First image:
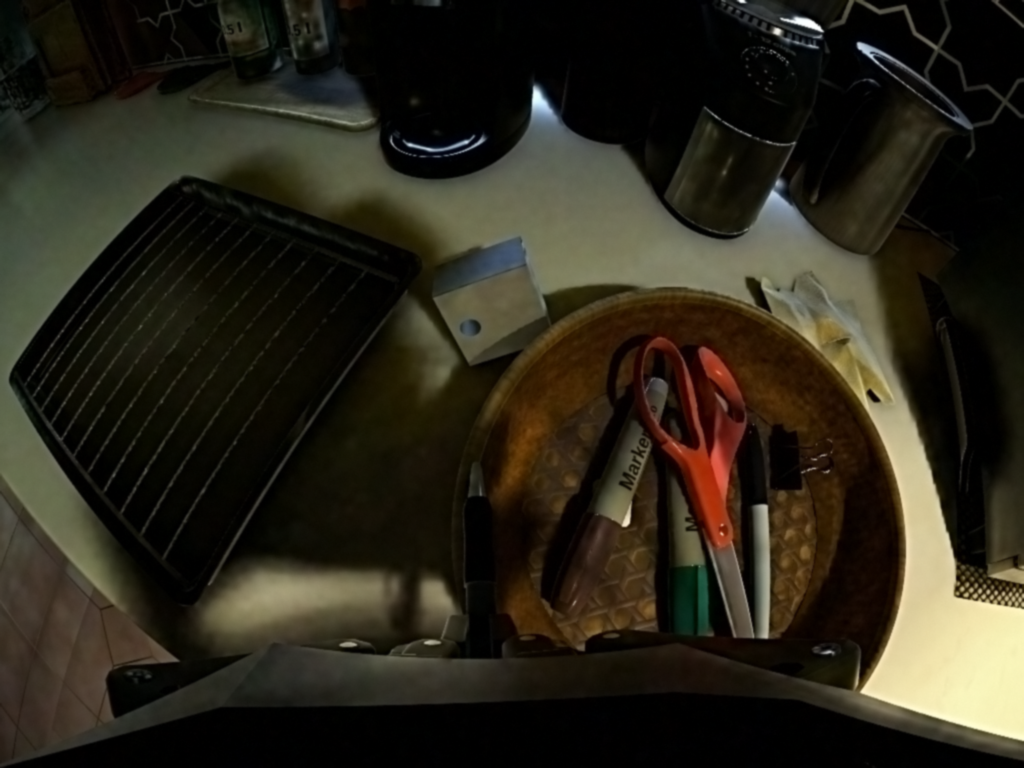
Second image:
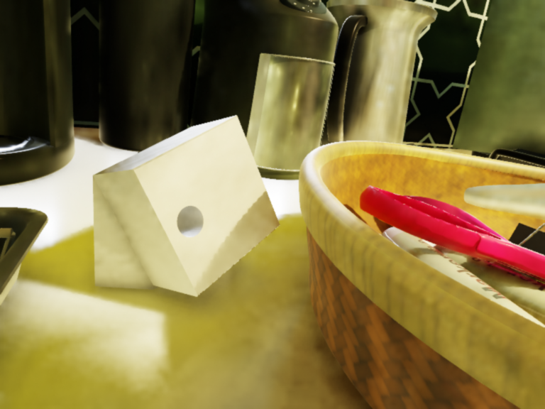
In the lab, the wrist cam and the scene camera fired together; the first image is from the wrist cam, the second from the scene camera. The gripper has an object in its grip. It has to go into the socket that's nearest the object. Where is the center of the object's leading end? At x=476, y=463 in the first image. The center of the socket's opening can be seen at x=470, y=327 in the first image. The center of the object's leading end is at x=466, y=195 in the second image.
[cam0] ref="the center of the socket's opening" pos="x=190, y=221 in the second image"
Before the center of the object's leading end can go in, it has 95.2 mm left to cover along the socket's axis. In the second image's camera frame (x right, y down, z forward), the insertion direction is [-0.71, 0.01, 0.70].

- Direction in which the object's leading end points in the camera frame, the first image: [-0.06, -0.76, 0.64]
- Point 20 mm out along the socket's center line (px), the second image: x=225, y=222
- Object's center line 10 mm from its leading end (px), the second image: x=525, y=199
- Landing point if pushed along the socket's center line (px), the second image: x=189, y=201
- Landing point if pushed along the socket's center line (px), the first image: x=470, y=317
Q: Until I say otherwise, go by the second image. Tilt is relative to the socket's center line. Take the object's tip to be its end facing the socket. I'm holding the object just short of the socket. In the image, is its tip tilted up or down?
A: Up
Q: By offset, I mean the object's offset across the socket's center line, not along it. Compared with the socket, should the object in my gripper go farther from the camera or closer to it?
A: It should go farther from the camera.
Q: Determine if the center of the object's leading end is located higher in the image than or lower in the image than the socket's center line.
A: Higher
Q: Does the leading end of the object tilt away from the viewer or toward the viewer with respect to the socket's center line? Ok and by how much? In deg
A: 0 deg
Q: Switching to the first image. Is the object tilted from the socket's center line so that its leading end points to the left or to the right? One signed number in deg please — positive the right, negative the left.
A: +1
